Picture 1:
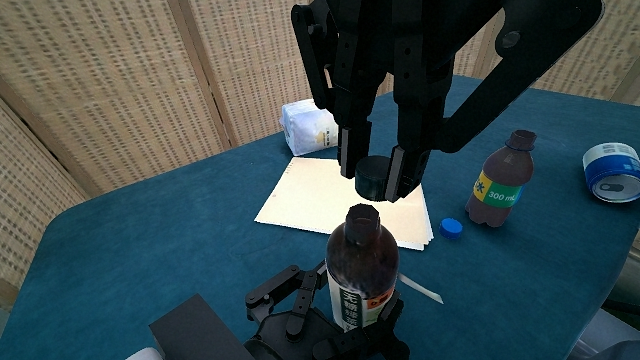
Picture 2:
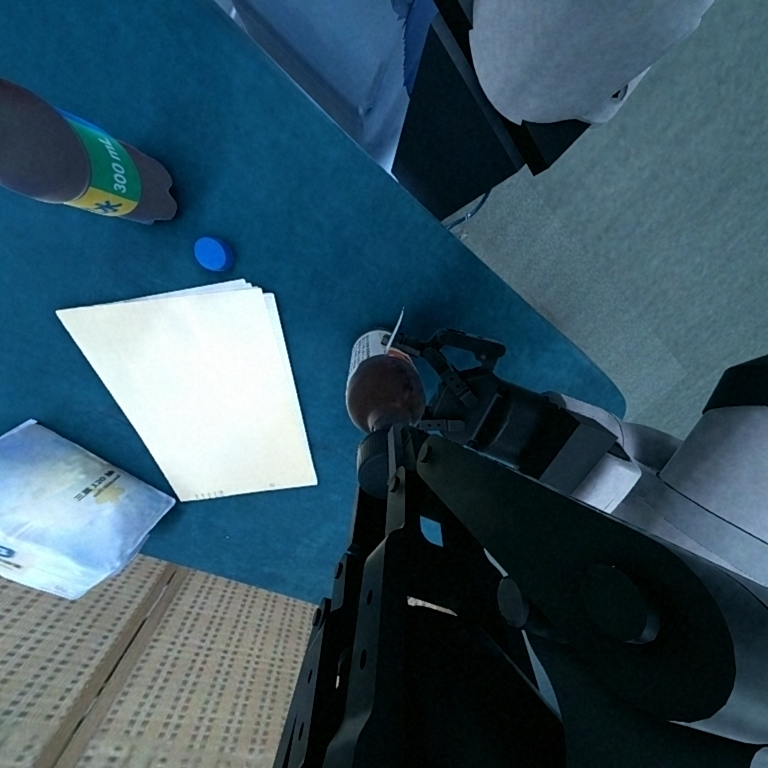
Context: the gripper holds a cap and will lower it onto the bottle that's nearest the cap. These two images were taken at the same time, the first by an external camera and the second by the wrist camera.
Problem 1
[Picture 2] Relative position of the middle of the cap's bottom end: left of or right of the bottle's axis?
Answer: left

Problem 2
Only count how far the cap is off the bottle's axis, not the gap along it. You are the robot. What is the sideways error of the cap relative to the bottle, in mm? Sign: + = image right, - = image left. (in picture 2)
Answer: -5.1 mm

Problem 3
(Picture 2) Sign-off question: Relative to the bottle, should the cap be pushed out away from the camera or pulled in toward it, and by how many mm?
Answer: Out away from the camera, 7.8 mm

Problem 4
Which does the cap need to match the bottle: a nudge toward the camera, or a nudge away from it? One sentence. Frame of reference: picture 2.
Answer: It needs a nudge away from the camera.
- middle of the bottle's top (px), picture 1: [363, 214]
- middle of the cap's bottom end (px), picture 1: [375, 187]
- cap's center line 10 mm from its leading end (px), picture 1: [377, 176]
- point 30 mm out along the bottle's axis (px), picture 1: [364, 183]
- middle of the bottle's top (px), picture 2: [392, 436]
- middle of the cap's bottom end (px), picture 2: [385, 451]
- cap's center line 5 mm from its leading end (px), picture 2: [386, 457]
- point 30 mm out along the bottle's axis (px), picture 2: [398, 471]
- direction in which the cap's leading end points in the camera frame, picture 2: [-0.06, -0.39, 0.92]
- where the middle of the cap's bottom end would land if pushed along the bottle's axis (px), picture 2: [383, 427]
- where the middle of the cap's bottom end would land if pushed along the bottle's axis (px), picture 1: [373, 210]
